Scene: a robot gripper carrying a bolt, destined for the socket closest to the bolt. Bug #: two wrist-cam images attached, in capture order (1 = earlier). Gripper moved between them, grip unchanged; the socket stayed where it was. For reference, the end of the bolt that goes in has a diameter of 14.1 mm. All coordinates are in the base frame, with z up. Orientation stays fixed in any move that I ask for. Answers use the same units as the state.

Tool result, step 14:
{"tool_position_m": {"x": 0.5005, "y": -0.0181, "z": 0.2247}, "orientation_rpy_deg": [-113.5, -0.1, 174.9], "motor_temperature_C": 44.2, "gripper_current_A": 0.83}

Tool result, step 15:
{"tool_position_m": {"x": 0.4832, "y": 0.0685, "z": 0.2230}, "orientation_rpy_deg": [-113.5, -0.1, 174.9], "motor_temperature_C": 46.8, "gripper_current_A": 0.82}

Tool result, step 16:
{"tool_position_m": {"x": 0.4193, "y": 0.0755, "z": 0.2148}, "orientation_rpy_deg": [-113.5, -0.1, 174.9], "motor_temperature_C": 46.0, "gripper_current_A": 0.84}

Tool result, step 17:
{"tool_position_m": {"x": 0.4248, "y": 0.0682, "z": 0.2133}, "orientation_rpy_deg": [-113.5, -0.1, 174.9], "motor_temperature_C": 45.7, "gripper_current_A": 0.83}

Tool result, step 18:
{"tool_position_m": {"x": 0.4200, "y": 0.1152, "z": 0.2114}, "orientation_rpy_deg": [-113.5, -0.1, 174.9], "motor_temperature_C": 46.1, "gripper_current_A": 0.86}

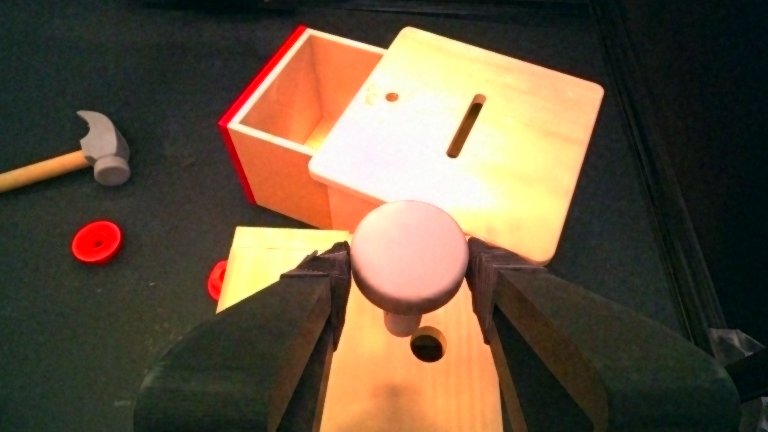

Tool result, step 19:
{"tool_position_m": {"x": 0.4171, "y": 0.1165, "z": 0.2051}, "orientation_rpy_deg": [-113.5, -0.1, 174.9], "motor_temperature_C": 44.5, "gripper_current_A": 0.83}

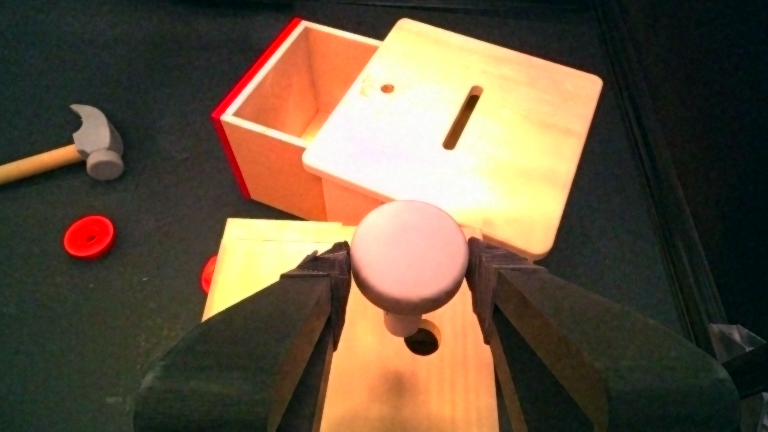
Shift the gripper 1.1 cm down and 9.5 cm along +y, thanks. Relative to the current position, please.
{"x": 0.0000, "y": 0.0950, "z": -0.0110}
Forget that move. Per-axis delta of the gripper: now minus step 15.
{"x": -0.0661, "y": 0.0480, "z": -0.0179}
